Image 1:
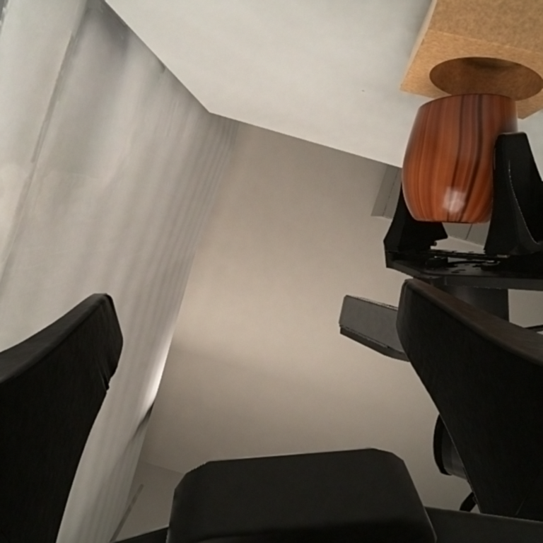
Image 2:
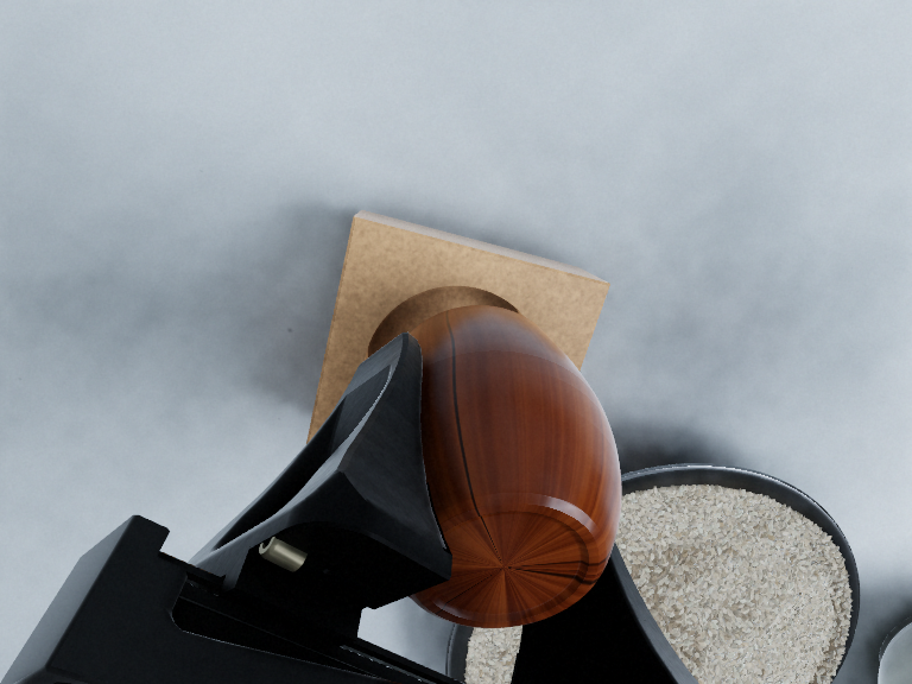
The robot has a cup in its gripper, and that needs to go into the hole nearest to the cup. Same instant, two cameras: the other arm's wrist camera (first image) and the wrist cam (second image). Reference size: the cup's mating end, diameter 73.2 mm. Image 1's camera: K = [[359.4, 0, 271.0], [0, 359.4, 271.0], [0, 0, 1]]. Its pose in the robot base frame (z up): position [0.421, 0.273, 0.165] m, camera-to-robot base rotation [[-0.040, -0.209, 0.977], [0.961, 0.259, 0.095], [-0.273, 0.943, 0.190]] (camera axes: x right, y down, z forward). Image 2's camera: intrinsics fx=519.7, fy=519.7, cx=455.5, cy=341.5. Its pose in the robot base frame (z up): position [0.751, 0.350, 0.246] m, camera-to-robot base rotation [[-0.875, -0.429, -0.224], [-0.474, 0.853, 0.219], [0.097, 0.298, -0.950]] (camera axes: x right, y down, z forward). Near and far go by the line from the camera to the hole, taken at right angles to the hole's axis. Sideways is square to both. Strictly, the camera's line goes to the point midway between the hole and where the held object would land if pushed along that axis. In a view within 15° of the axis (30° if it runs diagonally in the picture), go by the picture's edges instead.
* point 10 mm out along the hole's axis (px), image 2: [456, 383]
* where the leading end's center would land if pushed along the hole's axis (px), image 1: [475, 77]
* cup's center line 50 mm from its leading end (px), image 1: [454, 178]
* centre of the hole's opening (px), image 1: [482, 82]
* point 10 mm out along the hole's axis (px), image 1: [477, 96]
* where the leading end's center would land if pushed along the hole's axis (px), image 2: [468, 361]

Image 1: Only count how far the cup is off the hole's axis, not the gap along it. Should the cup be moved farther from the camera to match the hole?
Yes

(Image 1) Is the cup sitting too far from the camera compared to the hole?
No
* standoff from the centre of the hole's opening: 21 mm
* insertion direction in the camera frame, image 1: [0.27, -0.94, -0.19]
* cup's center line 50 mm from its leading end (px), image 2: [489, 475]
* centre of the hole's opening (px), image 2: [454, 374]
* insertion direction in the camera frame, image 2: [-0.10, -0.30, 0.95]

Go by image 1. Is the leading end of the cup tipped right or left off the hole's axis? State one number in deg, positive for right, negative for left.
-12.5

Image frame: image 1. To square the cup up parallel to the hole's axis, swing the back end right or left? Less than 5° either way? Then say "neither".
left
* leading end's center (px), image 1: [464, 108]
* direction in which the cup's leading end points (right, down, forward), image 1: [0.06, -0.99, -0.14]
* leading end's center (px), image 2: [474, 380]
